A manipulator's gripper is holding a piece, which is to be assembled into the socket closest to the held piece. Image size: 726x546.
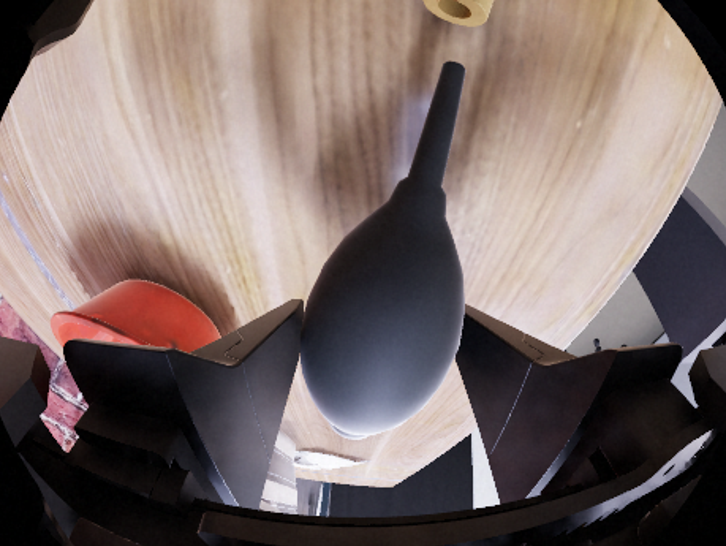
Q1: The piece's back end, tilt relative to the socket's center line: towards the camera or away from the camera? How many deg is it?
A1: 2 degrees away

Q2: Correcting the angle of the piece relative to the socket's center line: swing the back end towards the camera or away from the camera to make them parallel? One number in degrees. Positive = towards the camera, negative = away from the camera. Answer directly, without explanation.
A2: +2

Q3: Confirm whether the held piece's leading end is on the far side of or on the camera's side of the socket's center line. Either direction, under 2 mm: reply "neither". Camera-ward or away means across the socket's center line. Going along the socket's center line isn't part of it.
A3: Far side

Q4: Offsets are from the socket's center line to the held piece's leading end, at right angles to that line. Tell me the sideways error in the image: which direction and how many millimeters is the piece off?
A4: Right, 5.5 mm

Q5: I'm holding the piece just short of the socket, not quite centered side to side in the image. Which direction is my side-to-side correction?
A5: Leftward.

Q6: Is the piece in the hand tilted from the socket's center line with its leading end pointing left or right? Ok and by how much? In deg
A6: 6 degrees left

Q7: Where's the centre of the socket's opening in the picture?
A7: (454,9)

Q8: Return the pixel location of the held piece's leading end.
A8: (455,64)

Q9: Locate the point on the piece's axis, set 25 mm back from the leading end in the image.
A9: (435,144)

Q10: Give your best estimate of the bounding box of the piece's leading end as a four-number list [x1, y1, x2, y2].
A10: [443, 59, 466, 69]

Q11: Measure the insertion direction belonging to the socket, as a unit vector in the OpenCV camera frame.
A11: [0.32, -0.84, -0.44]

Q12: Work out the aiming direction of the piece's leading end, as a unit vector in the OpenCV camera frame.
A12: [0.21, -0.86, -0.47]

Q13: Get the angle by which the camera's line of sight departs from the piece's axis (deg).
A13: 70

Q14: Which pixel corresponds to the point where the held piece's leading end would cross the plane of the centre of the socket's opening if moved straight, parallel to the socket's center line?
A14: (471,21)

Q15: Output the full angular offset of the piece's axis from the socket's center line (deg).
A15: 6
